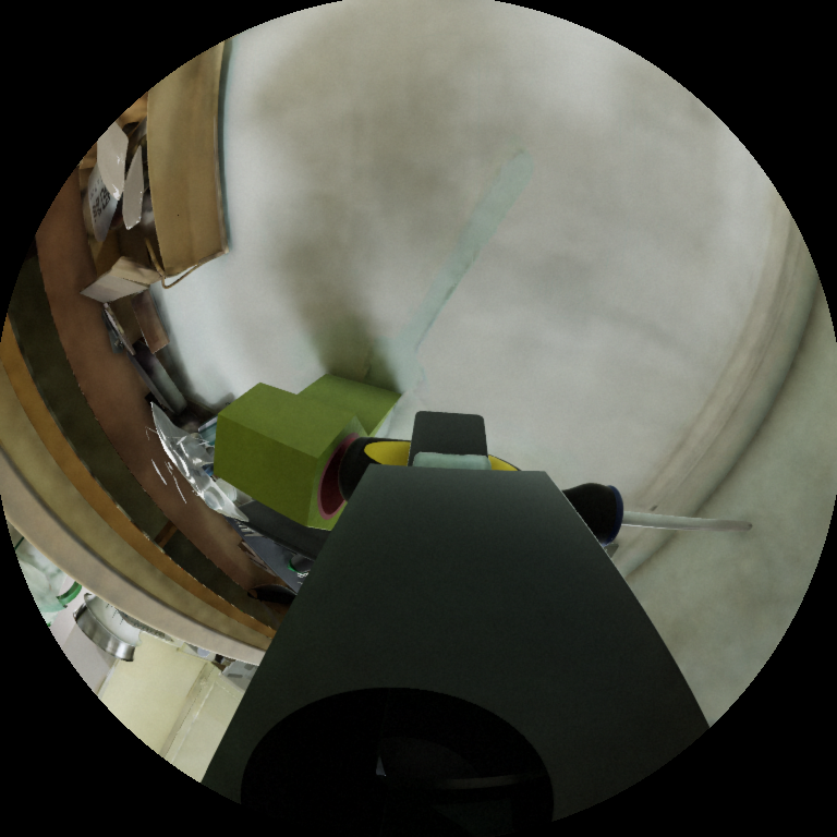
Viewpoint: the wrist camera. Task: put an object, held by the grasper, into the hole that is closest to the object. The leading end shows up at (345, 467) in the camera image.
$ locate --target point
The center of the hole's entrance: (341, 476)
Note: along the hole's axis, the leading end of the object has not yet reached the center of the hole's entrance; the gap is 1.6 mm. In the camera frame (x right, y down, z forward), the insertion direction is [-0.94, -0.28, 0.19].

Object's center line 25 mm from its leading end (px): (414, 483)
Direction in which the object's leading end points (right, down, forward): [-0.97, -0.19, 0.15]
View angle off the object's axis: 69.4 degrees
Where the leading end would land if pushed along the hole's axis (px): (341, 465)
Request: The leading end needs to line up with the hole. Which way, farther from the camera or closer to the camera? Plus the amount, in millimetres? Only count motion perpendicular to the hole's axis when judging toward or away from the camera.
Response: 3.9 mm farther
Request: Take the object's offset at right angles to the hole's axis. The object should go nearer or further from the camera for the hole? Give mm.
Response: Further, 3.9 mm.
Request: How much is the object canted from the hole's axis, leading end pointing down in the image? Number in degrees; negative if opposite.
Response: 6.2
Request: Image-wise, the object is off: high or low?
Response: High
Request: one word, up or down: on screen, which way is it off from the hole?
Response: up
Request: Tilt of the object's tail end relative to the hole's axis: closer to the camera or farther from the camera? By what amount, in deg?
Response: 0.2 degrees farther
